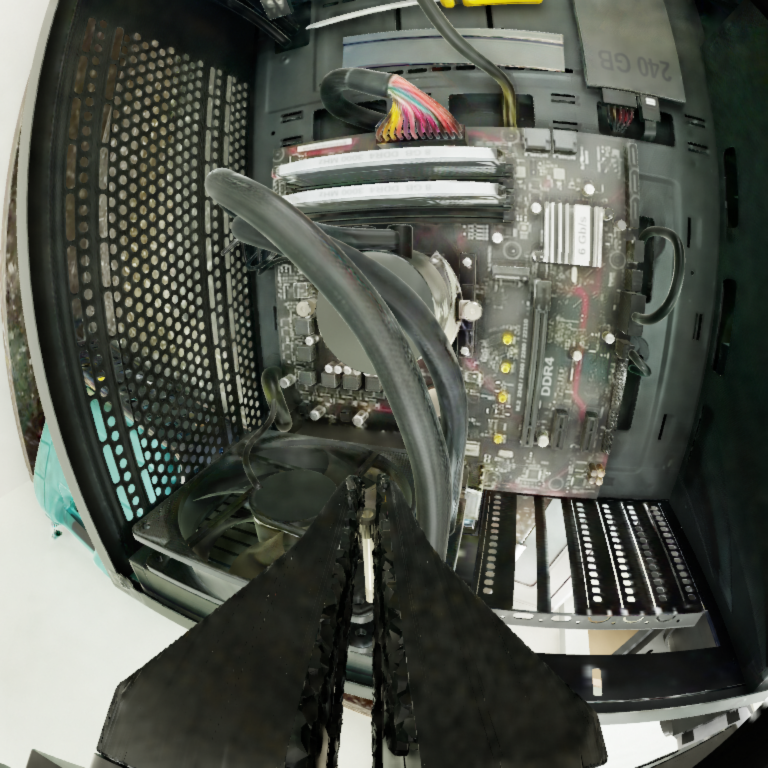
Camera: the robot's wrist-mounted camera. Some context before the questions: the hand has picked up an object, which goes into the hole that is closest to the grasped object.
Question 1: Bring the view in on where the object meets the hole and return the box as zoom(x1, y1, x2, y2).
zoom(290, 540, 430, 680)
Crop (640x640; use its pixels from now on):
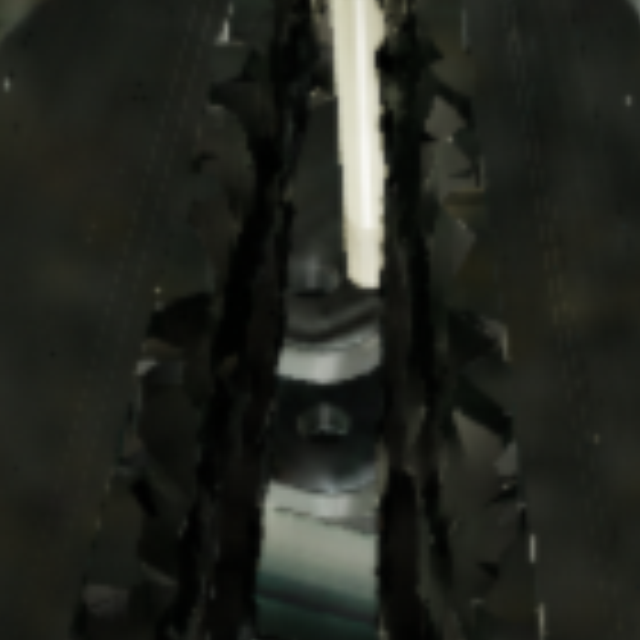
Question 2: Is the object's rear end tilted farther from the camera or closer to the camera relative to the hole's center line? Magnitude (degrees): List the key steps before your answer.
Leading end at (372,273)
20 mm back along its center line: (361,76)
If it were straight, that would be at (363,77)
The difference has a component of 0.4 px farther from the camera
At about 10.66 px/mm, that's 0.4 / 10.66 = 0.0 mm
Its rear end leans asin(0.0 / 20) = 0° that way
=> 0 degrees
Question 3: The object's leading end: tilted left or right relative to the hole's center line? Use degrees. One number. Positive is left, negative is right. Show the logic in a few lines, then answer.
Leading end at (372,273)
20 mm back along its center line: (361,76)
If it were straight, that would be at (363,77)
The difference has a component of 1.6 px left
At about 15.86 px/mm, that's 1.6 / 15.86 = 0.1 mm
Its rear end leans asin(0.1 / 20) = 0° that way
=> 0
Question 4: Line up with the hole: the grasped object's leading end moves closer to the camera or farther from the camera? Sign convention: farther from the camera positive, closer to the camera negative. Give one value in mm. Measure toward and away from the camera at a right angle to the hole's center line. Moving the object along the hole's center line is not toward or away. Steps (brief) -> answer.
Leading end at (372,273), hole at (311,277)
Gap along the axis ≈ 8.9 mm
Pushed straight in, it lands at (376,347)
Its miss has a component of 72.9 px closer to the camera
Scale that way ≈ 9.97 px/mm
Offset = 72.9 / 9.97 = 7.3 mm
=> 7.3
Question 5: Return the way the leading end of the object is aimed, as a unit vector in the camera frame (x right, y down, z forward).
[0.02, 0.95, 0.32]
